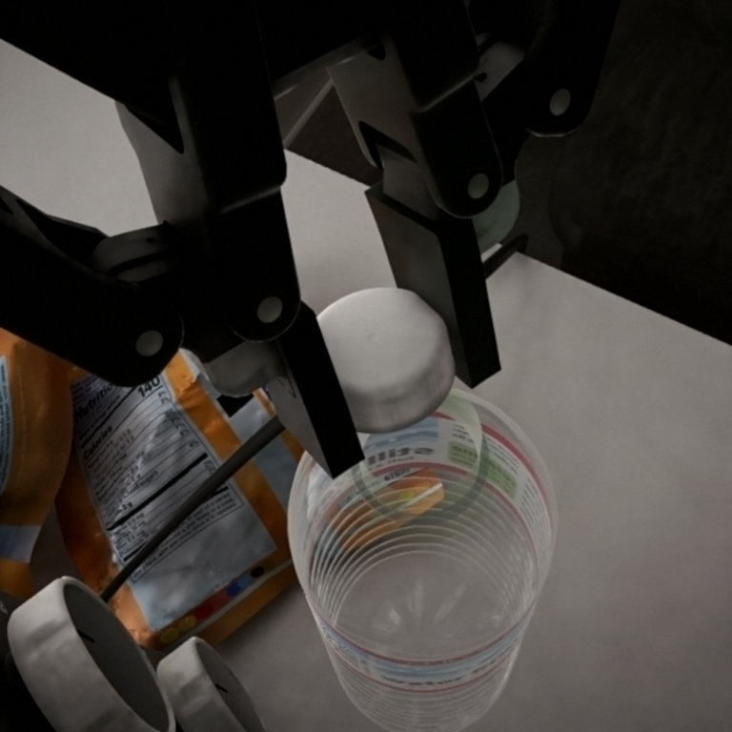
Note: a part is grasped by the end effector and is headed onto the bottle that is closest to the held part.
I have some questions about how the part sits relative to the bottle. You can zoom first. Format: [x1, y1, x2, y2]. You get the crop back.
[200, 250, 600, 650]
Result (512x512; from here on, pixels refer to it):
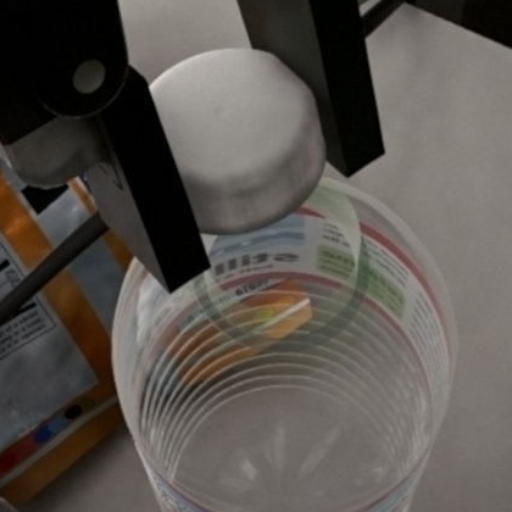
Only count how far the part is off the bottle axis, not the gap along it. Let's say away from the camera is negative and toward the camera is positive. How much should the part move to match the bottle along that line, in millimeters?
+9.8 mm
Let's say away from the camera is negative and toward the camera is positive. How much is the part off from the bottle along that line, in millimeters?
-9.8 mm
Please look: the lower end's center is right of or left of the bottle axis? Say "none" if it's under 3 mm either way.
Left
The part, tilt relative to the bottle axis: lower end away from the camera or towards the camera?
Towards
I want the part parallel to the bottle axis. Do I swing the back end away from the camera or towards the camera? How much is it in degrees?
13 degrees towards
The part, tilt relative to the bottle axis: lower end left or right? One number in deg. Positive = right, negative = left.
+7
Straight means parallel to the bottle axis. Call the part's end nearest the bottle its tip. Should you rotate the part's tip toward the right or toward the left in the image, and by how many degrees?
Toward the left, 7°
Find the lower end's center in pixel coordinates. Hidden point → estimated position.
[234, 161]
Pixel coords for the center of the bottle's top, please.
[280, 264]
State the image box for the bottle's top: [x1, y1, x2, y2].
[192, 184, 370, 349]
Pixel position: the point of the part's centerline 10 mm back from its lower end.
[222, 116]
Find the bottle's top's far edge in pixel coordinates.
[274, 183]
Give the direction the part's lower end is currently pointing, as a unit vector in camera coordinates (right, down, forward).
[0.19, 0.64, 0.74]
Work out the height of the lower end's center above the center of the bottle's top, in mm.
17.0
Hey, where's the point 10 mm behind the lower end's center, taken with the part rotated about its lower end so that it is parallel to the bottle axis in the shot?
[231, 129]
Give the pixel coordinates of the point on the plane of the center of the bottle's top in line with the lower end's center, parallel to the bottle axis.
[239, 209]
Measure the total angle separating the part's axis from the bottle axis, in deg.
15
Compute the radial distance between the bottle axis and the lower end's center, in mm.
11.4
